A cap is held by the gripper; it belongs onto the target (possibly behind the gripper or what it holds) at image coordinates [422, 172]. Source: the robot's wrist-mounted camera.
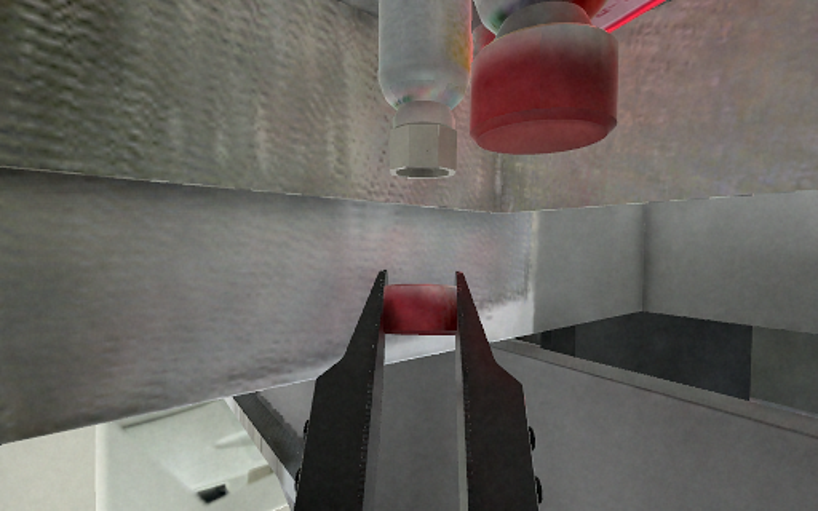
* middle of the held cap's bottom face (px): (420, 287)
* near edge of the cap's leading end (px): (420, 283)
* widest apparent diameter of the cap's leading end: 80 px
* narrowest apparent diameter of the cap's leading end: 8 px
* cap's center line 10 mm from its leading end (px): (420, 323)
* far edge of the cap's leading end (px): (420, 291)
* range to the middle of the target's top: 10.2 cm
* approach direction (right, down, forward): [0.01, -1.00, -0.02]
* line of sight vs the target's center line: 79°
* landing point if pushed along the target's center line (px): (422, 179)
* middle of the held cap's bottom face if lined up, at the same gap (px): (420, 291)

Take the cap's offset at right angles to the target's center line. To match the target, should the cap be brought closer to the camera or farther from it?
Closer

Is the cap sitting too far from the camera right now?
Yes

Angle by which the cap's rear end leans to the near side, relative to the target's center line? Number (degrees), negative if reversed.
12

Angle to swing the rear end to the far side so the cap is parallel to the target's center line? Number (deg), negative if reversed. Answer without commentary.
12

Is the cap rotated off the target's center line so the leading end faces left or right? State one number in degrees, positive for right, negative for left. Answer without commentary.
0

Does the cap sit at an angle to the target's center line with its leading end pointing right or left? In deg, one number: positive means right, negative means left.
0
